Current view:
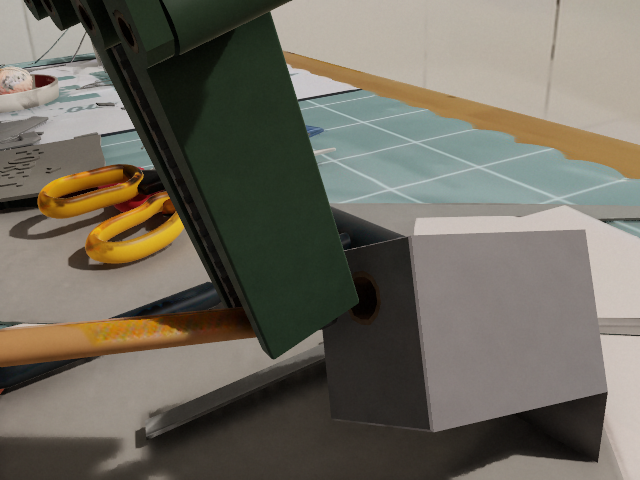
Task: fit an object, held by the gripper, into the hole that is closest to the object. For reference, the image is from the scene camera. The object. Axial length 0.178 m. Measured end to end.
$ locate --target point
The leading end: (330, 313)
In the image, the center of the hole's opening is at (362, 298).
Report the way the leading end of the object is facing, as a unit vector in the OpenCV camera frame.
[0.84, -0.02, 0.54]

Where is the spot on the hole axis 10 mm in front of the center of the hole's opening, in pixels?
(327, 301)

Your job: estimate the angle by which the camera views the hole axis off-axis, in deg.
54 deg

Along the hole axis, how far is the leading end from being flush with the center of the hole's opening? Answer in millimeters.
6.5 mm

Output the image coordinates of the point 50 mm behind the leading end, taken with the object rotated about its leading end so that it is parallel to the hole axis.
(123, 335)

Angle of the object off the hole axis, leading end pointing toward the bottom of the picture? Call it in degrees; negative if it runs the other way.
0

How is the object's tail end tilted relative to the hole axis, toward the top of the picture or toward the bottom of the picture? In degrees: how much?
0 deg

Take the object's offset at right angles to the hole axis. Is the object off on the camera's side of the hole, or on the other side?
the other side

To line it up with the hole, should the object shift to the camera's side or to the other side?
the camera's side

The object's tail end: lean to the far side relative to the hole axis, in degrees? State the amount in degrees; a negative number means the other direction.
0
